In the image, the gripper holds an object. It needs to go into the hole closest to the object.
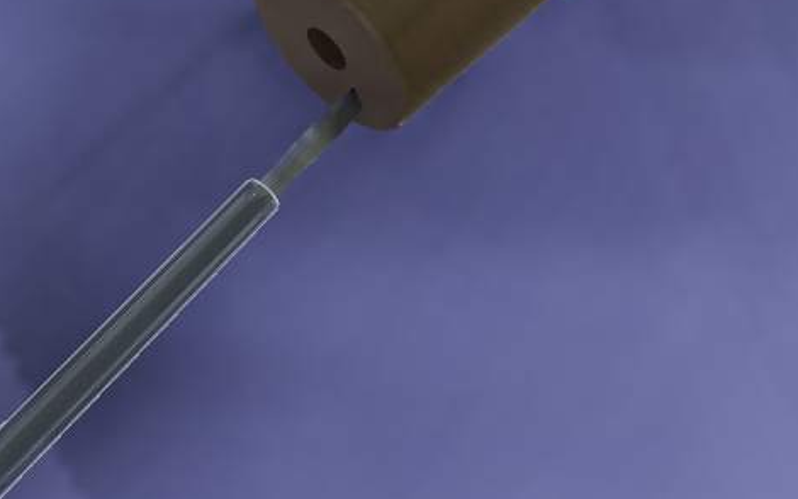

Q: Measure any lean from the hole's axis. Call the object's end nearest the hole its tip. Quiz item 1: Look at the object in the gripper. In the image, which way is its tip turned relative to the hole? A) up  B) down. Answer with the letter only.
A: A
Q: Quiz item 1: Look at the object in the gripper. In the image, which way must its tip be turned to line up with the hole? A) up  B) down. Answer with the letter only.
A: B
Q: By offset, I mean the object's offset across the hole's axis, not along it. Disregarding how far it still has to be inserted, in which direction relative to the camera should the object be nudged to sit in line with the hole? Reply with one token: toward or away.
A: away
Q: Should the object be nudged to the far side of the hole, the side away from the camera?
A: Yes
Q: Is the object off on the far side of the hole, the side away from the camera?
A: No
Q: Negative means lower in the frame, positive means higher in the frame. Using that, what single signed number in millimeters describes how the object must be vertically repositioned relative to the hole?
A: +6 mm
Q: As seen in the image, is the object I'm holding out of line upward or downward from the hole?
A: downward
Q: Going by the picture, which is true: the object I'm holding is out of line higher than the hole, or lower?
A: lower
